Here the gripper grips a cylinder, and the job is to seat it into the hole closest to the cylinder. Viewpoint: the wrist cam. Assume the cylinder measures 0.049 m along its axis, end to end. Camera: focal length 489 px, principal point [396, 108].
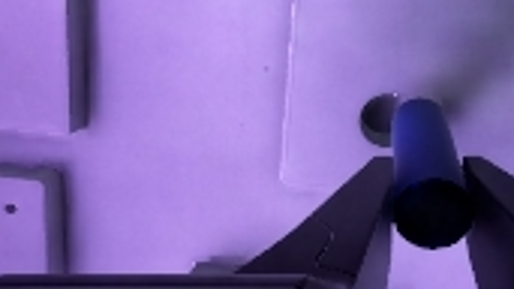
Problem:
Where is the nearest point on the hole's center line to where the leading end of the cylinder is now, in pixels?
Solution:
[388, 129]
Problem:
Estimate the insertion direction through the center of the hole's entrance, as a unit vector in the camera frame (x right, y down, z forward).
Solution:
[-0.07, -0.25, 0.97]
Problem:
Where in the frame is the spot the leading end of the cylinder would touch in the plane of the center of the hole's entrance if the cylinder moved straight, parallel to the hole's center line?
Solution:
[416, 115]
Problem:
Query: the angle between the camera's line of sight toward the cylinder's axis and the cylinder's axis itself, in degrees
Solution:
21°
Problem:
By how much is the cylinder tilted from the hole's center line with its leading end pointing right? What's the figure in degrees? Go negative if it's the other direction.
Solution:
4
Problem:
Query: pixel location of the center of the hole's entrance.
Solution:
[387, 121]
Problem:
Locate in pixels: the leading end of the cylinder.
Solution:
[419, 123]
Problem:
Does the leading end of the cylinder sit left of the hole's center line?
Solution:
No
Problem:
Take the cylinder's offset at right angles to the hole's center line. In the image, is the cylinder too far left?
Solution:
No
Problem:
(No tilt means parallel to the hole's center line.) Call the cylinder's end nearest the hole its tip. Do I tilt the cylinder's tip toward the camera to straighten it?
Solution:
No.
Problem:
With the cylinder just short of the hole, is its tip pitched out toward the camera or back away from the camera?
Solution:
Out toward the camera
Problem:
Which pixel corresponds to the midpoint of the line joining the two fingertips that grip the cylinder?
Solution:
[421, 177]
